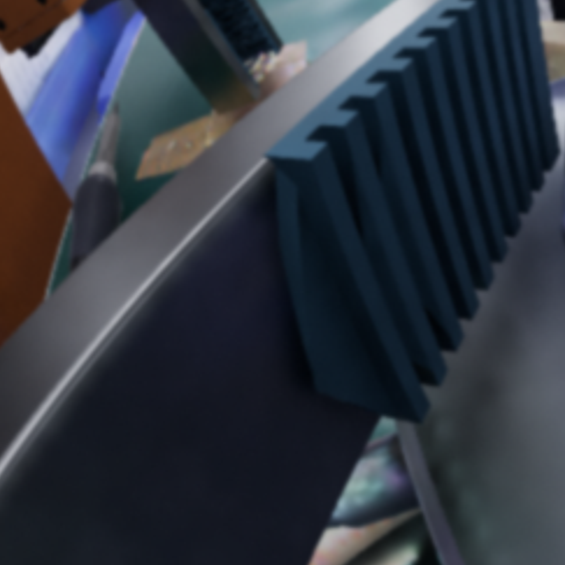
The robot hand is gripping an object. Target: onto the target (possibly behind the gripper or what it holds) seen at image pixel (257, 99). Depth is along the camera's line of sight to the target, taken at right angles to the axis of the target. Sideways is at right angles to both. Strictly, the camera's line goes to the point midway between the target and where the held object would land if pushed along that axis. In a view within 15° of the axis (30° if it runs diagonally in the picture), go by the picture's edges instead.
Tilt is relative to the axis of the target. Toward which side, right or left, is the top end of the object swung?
left
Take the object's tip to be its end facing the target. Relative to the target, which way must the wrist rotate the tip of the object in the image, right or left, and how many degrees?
Left, 18 degrees
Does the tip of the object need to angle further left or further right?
Further left
